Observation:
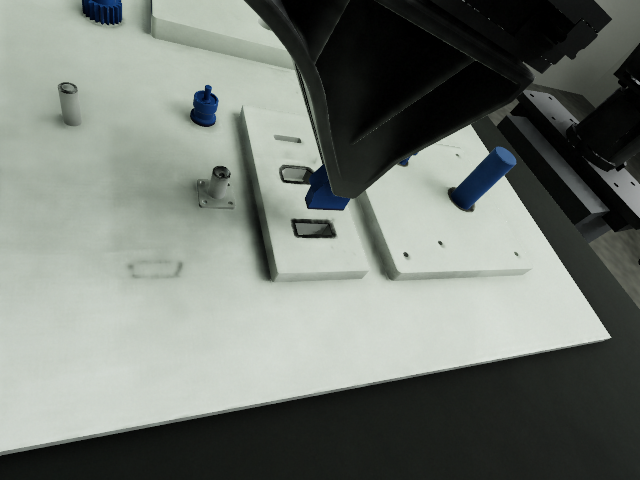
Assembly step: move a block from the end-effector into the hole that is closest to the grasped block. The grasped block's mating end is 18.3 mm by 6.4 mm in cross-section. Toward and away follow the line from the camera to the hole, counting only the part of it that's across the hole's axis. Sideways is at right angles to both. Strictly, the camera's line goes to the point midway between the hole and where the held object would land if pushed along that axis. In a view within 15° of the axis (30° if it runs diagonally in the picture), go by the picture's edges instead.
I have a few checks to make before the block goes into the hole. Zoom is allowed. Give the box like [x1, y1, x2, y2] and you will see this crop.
[240, 150, 350, 260]
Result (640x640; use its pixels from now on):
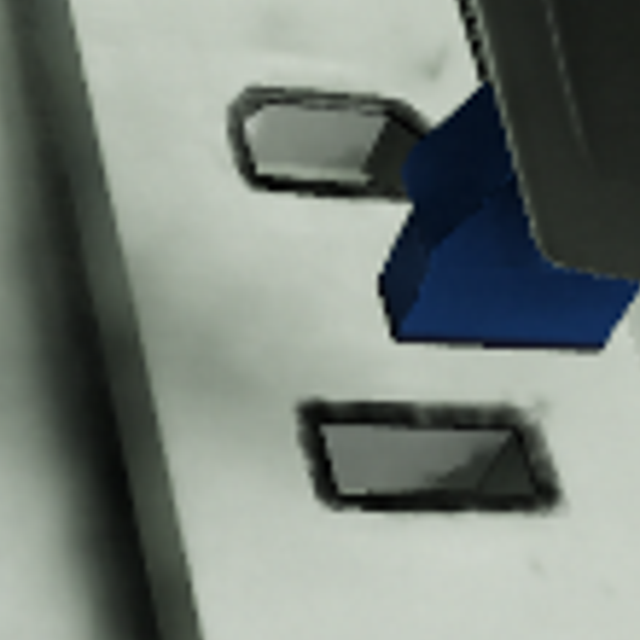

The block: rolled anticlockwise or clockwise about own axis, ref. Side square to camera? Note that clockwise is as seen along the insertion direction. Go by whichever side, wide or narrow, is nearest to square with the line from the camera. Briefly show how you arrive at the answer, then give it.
Across its bottom, its midline runs from (383,312) to (591,323)
Square to the camera, that would run from (389,262) to (589,373)
So it's rolled about 35° anticlockwise
So: Anticlockwise

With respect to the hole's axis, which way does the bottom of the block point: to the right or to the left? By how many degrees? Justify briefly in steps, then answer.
Bottom at (489,318)
10 mm back along its center line: (536,233)
If it were straight, that would be at (539,235)
The difference has a component of 3.8 px to the left
At about 13.09 px/mm, that's 3.8 / 13.09 = 0.3 mm
Its top leans asin(0.3 / 10) = 2° that way, so its bottom points to the right
So: Right, 2°

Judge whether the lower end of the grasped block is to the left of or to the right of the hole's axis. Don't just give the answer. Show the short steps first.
Bottom at (489,318), hole at (431,458)
Gap along the axis ≈ 19.0 mm
Pushed straight in, it lands at (406,457)
Its miss has a component of 21.9 px to the left
Scale that way ≈ 11.57 px/mm
Offset = 21.9 / 11.57 = 1.9 mm
So: Left

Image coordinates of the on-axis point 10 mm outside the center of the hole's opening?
(474,387)

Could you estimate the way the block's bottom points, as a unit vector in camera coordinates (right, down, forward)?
[-0.34, 0.57, 0.74]
